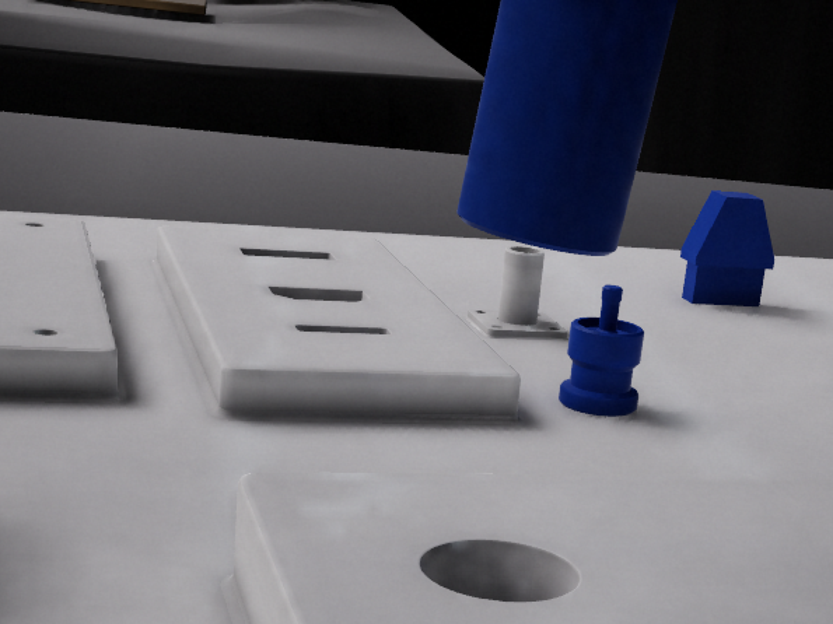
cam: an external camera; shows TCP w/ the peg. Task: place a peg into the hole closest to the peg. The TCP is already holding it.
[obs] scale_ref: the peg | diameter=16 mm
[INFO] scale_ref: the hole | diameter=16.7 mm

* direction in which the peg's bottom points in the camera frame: [-0.23, 0.92, 0.32]
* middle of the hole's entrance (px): (500, 568)
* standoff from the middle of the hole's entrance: 35.3 mm
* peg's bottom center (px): (536, 235)
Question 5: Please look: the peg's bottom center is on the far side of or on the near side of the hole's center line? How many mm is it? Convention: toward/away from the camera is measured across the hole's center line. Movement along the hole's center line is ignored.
far side, 0.4 mm
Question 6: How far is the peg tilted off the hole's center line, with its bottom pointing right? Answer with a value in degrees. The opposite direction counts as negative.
-6.4
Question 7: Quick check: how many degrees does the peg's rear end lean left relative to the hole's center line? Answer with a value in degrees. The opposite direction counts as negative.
-6.4
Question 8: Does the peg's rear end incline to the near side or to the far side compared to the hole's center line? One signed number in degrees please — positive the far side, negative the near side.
1.7
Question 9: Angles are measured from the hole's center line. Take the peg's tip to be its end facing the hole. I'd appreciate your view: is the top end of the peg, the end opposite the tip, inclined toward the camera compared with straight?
No
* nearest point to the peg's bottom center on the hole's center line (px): (537, 236)
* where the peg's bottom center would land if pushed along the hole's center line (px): (499, 567)
